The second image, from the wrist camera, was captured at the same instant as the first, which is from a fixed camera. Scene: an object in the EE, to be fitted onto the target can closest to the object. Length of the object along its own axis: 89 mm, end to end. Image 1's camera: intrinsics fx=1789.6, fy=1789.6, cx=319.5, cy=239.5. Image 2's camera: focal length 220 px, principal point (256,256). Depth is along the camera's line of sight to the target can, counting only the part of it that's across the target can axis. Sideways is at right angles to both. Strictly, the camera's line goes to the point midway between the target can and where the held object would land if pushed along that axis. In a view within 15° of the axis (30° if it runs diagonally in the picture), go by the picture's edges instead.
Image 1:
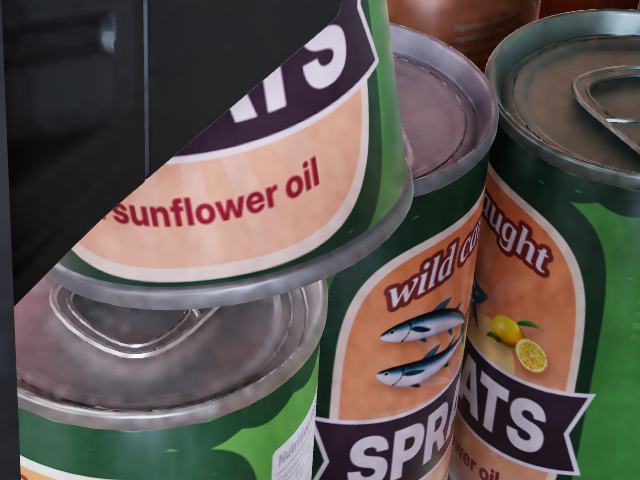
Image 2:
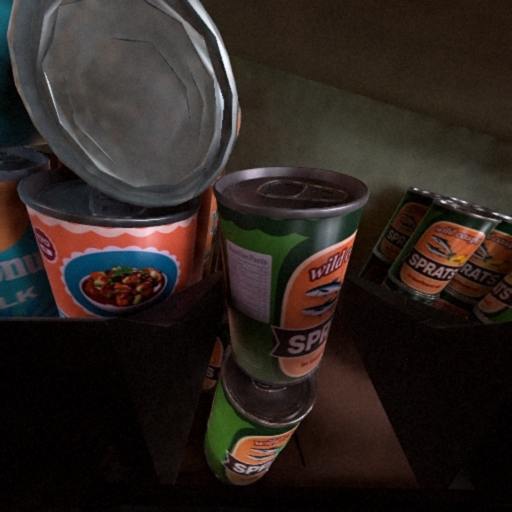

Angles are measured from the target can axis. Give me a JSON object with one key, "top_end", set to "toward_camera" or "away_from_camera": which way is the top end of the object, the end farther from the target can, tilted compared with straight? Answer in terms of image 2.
{"top_end": "toward_camera"}

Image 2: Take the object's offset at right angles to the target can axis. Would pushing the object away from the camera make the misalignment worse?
Yes

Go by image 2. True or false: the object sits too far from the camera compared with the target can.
True

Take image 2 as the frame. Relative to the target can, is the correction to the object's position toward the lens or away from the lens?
Toward the lens

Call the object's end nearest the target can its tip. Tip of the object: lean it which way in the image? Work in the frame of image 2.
Left
